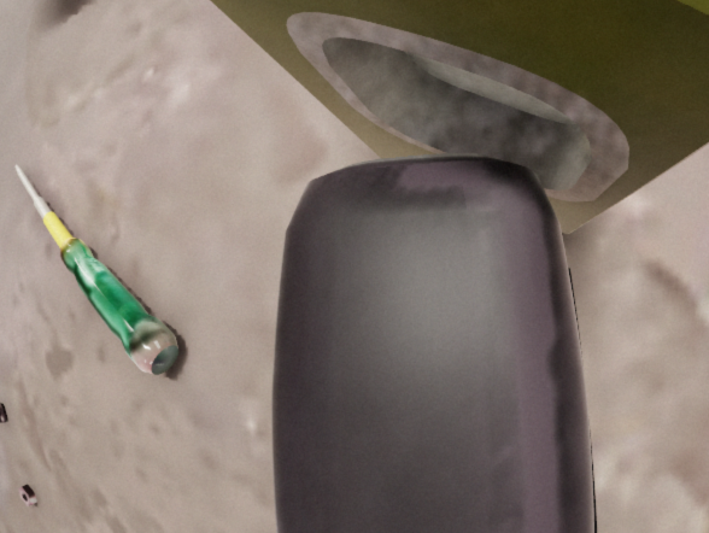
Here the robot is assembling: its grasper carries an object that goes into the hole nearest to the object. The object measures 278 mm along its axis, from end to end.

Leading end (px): [430, 190]
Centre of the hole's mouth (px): [459, 126]
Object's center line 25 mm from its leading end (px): [435, 335]
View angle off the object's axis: 73°
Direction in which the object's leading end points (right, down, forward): [-0.04, -0.98, 0.22]
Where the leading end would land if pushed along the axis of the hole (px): [458, 126]
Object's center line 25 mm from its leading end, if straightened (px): [374, 320]

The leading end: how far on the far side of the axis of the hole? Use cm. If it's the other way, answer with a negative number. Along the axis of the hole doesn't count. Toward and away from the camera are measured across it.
0.00

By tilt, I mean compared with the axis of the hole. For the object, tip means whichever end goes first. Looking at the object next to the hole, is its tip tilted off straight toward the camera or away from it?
Its tip is tilted off away from the camera.

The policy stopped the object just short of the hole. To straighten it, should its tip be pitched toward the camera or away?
Its tip should be pitched toward the camera.

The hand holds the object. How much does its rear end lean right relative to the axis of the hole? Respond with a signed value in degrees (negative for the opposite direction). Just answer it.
24

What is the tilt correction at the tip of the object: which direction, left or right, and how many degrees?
Right, 24°
